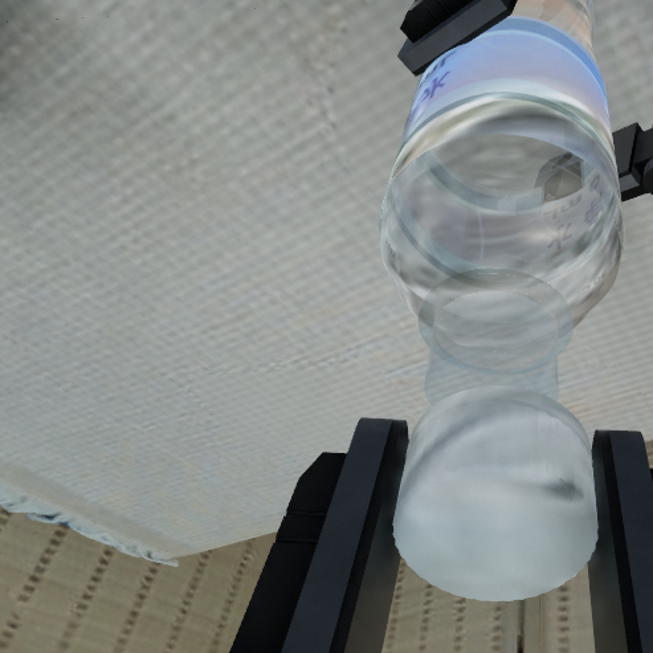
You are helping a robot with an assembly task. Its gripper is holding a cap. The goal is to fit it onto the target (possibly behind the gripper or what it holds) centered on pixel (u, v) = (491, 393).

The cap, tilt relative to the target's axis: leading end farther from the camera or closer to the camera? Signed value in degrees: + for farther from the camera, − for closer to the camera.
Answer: 15
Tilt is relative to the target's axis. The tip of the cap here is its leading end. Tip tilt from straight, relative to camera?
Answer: 15° away from the camera.
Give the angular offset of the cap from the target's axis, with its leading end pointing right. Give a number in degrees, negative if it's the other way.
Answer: -1
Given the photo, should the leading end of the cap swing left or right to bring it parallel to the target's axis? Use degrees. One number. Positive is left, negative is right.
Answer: -1
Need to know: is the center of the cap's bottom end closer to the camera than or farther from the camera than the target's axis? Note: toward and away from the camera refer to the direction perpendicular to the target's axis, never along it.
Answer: closer
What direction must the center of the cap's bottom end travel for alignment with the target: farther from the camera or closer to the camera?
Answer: farther
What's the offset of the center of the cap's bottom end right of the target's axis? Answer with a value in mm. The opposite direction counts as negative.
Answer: 2.3
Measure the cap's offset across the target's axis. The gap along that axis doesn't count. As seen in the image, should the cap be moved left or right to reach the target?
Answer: Left
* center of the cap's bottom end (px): (499, 458)
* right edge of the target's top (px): (558, 398)
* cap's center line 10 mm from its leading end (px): (498, 506)
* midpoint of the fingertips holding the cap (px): (497, 493)
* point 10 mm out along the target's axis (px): (487, 440)
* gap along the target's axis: 14.9 mm
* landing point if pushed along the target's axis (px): (504, 385)
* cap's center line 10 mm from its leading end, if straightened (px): (496, 516)
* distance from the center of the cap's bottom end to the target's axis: 3.7 mm
